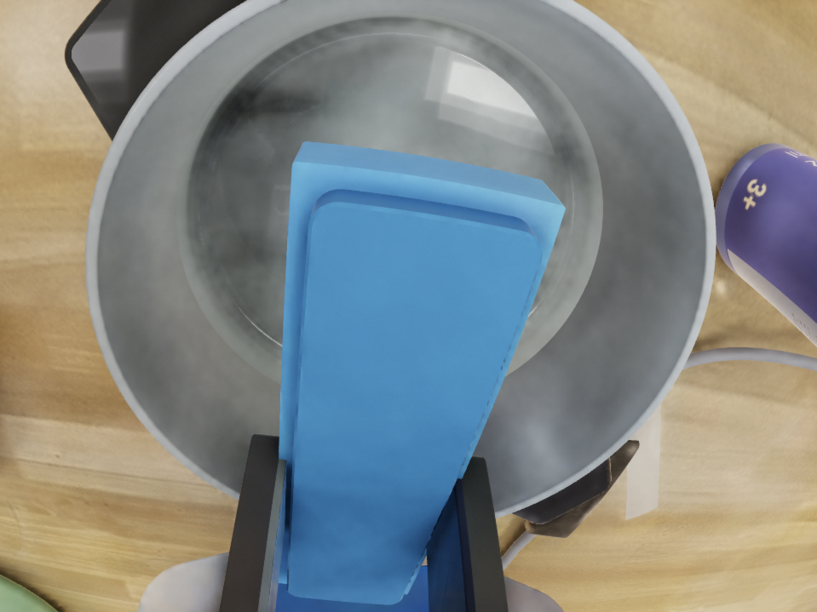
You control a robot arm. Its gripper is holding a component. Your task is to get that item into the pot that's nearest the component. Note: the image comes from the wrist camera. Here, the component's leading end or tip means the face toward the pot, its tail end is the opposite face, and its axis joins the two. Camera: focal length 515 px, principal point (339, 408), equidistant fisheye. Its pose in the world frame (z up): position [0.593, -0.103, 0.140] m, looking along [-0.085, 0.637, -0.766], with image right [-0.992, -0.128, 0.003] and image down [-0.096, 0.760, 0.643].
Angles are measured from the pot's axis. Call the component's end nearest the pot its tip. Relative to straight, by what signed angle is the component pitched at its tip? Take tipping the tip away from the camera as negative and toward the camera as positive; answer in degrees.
+3°
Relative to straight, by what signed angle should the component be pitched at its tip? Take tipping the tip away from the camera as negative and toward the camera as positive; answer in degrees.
-3°
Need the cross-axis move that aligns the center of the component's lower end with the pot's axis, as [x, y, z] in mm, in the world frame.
[-7.0, -14.4, 0.0]
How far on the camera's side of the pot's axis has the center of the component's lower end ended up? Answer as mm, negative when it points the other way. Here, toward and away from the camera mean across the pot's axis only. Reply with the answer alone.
-11.5
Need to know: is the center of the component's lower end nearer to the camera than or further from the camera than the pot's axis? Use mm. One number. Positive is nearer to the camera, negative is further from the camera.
-11.5
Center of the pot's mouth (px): (422, 327)
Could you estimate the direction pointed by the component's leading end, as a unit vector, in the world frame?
[-0.05, -0.07, -1.00]
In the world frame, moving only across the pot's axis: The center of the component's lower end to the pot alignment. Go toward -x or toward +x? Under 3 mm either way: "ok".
-x
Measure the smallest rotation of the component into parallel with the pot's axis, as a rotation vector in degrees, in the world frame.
[4, -3, 0]
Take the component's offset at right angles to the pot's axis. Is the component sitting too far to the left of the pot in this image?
Yes
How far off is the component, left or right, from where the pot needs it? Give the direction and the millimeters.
11.2 mm left
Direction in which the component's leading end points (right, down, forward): [0.05, -0.69, 0.72]
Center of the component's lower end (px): (374, 422)
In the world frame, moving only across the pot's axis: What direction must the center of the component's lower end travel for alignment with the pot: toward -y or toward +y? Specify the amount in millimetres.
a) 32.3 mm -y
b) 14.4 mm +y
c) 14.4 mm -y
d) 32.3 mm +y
c
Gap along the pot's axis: 10.5 mm
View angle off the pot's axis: 32°
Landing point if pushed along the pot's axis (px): (371, 386)
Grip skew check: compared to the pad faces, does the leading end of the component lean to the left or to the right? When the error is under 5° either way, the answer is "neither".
neither
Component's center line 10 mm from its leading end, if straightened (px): (377, 462)
